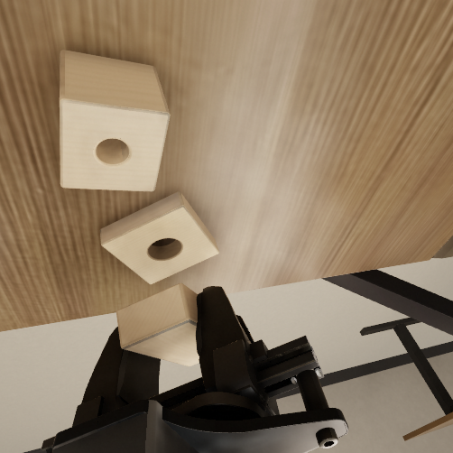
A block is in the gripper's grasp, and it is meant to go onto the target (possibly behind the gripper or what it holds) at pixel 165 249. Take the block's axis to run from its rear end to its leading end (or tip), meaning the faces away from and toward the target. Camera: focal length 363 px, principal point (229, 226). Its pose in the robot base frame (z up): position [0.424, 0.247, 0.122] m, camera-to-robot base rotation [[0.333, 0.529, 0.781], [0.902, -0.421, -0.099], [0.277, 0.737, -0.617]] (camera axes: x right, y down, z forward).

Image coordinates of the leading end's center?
(181, 313)

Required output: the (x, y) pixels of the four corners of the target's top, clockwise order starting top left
(99, 245), (184, 204), (220, 253), (150, 285)

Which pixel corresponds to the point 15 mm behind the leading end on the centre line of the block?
(189, 345)

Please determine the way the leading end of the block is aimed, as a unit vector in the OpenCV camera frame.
[-0.30, -0.79, 0.54]

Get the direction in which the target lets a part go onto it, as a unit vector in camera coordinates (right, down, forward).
[-0.28, -0.74, 0.62]

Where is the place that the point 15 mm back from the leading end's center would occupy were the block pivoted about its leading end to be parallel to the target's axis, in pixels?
(187, 344)

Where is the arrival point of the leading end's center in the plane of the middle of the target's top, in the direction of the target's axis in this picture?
(168, 255)

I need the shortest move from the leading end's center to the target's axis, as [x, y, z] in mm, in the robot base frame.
[-5.1, 1.0, 0.0]

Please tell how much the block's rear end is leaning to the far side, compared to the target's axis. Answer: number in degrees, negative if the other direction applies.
+5

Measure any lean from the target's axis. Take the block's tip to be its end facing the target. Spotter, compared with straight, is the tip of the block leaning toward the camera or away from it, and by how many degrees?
Toward the camera, 5°

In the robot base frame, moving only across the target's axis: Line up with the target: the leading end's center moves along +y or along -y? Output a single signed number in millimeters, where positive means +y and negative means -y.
+1.0

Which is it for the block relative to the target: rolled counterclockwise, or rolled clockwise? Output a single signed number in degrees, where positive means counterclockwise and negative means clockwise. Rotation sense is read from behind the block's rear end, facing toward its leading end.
+1

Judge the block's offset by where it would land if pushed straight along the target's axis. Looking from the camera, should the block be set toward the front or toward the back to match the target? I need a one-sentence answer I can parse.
It should be set toward the front.

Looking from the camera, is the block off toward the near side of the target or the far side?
Far side

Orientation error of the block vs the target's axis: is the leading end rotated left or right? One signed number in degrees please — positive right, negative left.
-1

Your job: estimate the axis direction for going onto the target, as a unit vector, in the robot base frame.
[0.00, 0.00, -1.00]
